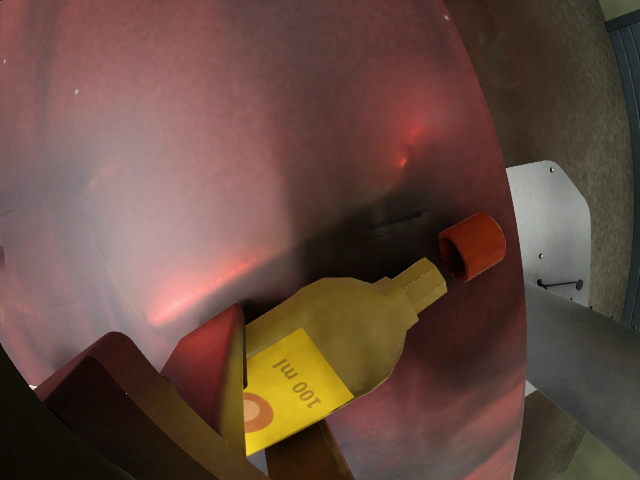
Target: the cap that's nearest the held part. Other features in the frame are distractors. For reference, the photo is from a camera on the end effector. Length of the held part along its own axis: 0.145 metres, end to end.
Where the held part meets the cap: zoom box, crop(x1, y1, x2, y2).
crop(250, 150, 500, 400)
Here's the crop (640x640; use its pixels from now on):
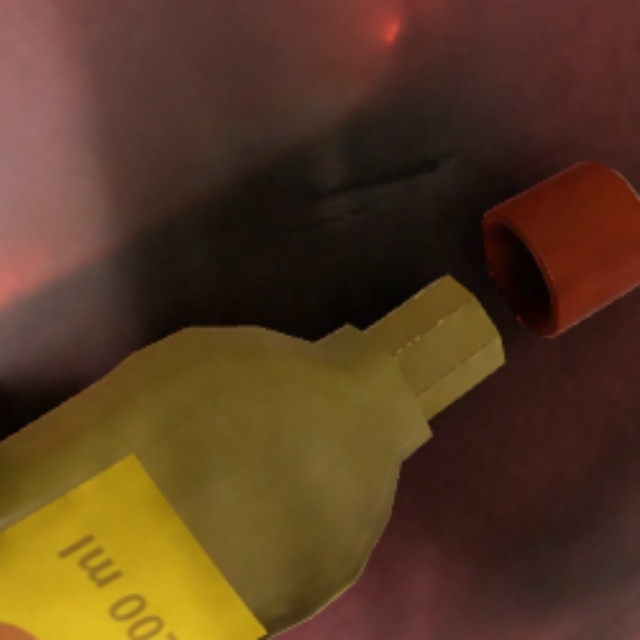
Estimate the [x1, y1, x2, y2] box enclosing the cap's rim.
[483, 221, 552, 330]
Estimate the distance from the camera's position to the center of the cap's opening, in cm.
11.6 cm
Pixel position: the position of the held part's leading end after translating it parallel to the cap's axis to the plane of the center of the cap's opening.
(519, 292)
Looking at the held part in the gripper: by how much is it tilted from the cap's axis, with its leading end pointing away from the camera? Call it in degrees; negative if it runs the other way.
+1
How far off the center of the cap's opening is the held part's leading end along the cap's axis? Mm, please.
8.7 mm
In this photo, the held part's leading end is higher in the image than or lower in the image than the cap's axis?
Lower
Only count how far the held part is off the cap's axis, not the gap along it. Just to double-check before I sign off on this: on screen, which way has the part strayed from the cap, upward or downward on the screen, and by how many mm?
Downward, 2.3 mm
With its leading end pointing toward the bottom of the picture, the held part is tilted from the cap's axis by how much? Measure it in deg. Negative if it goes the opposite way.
-8
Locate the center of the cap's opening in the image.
(516, 276)
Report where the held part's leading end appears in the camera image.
(470, 320)
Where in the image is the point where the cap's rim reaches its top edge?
(488, 223)
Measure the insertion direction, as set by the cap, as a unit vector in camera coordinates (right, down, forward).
[0.90, -0.43, 0.03]
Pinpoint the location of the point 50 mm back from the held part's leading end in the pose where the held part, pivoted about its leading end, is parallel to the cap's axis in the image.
(147, 479)
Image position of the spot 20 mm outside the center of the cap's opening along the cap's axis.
(396, 341)
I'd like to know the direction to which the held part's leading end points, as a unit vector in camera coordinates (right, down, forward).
[0.84, -0.54, 0.08]
